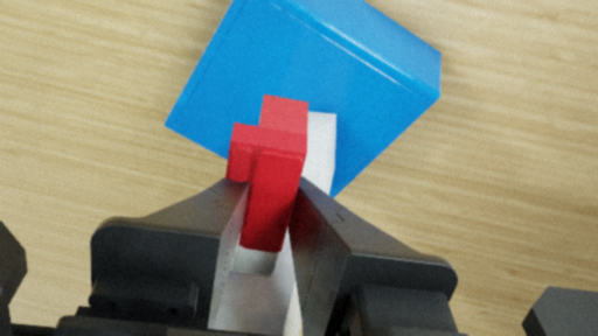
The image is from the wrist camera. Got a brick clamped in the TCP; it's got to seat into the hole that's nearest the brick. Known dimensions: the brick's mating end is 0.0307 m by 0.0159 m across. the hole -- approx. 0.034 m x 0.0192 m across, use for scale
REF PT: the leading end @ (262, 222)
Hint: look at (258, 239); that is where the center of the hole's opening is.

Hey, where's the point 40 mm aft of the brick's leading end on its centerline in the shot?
(280, 142)
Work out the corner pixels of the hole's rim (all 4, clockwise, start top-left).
(246, 207), (290, 212), (271, 276), (222, 269)
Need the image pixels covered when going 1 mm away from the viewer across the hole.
1.9
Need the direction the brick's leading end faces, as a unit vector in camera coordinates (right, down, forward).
[-0.19, 0.74, 0.64]
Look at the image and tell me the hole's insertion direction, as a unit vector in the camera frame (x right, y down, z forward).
[0.02, 0.76, 0.65]
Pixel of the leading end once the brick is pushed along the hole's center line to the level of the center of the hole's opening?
(264, 240)
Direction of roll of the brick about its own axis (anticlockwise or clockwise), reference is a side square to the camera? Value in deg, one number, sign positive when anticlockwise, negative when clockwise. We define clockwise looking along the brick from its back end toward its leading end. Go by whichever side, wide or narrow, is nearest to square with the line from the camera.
4
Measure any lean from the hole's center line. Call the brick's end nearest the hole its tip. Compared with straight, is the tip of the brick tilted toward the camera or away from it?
The tip is tilted 2° away from the camera.
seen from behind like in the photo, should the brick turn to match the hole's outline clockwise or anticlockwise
clockwise
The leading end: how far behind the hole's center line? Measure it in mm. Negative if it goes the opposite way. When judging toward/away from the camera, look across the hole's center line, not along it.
-1
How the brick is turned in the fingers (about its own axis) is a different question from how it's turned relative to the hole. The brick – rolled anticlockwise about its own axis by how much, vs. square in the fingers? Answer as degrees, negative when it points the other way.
-2
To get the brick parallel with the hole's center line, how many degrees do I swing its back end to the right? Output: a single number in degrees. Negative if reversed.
-12
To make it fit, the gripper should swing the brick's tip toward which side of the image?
Right
